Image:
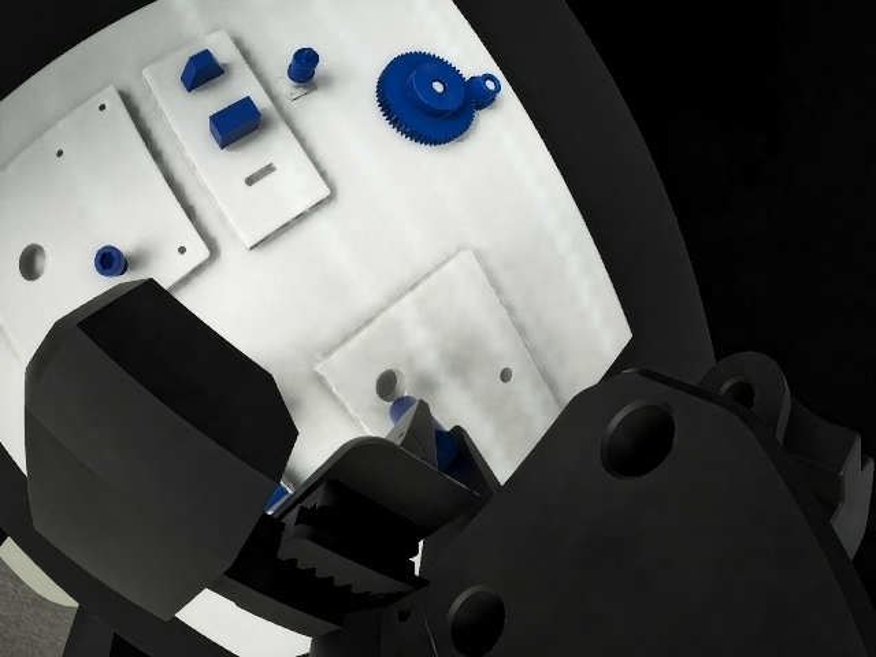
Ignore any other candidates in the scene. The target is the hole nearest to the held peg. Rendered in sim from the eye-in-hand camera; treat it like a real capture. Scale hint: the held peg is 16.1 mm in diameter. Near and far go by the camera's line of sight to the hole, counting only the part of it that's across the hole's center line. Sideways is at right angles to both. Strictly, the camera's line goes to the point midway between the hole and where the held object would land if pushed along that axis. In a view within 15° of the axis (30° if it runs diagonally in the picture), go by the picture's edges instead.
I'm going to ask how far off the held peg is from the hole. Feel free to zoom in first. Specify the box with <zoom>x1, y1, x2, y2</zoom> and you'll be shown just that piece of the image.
<zoom>330, 330, 470, 470</zoom>
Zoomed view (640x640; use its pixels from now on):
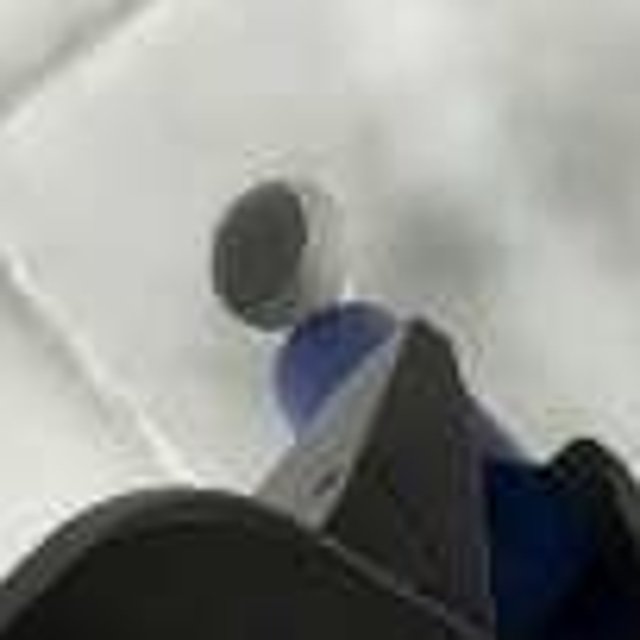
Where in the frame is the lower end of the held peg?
(349, 377)
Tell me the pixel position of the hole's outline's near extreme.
(221, 223)
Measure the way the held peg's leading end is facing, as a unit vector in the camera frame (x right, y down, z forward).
[-0.29, -0.09, 0.95]
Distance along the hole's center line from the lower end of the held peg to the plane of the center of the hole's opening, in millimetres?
18.3 mm
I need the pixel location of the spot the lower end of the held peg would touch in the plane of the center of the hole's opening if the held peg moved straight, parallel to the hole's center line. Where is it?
(281, 339)
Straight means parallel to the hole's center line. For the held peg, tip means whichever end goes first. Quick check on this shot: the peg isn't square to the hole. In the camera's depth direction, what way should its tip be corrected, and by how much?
Toward the camera, 9°
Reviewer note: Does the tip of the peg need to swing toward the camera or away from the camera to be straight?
The tip needs to swing 9° toward the camera.
